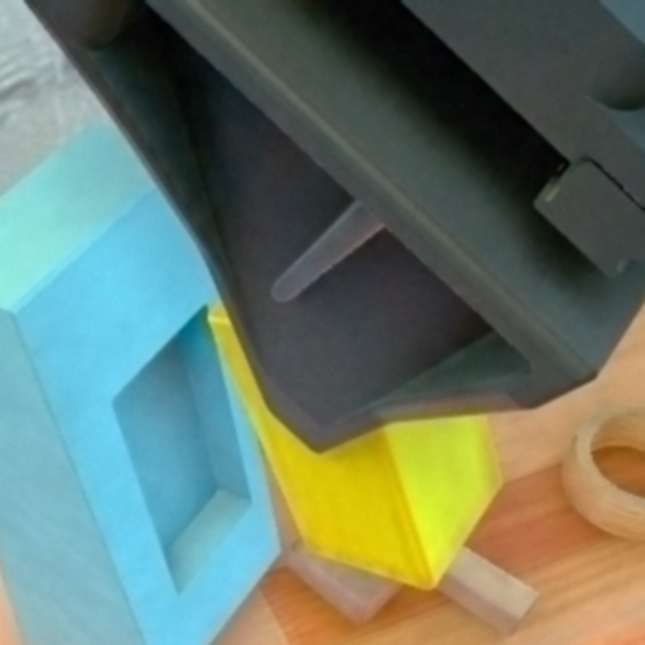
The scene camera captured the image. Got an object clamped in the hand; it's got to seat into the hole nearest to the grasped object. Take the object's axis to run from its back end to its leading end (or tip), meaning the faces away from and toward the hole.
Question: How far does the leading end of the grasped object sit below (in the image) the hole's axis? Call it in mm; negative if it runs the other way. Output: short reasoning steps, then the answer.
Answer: Leading end at (302, 393), hole at (191, 459)
Gap along the axis ≈ 28.0 mm
Pushed straight in, it lands at (182, 354)
Its miss has a component of 95.5 px toward the top of the picture
Scale that way ≈ 4.82 px/mm
Offset = 95.5 / 4.82 = 19.8 mm
Answer: -19.8
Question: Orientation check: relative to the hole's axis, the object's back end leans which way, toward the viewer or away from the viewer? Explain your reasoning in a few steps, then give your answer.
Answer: Leading end at (302, 393)
20 mm back along its center line: (396, 412)
If it were straight, that would be at (400, 425)
The difference has a component of 6.4 px toward the viewer
At about 2.19 px/mm, that's 6.4 / 2.19 = 2.9 mm
Its back end leans asin(2.9 / 20) = 8° that way, so its leading end points away from the viewer
Answer: toward
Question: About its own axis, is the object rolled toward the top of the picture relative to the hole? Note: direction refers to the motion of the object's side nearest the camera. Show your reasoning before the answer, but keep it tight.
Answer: Across its leading end, its midline runs from (259, 446) to (342, 343)
Matched to the hole, that would run from (258, 443) to (343, 346)
So it's rolled about 3° toward the bottom of the picture
Answer: no
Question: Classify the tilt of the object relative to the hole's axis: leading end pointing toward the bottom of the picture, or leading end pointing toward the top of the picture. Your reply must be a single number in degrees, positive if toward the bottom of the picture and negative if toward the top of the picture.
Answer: 5
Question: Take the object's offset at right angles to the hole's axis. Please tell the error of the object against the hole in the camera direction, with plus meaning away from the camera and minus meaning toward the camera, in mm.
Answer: -16.7 mm
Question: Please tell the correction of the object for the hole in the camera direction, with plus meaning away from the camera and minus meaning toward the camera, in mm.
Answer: +16.7 mm
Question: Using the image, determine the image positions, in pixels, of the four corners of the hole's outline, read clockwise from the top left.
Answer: (206, 301), (253, 504), (177, 596), (110, 400)
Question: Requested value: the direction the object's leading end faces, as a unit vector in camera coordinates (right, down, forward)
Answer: [-0.70, -0.22, 0.68]
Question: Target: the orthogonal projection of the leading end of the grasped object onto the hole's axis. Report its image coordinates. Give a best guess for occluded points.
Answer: (302, 503)
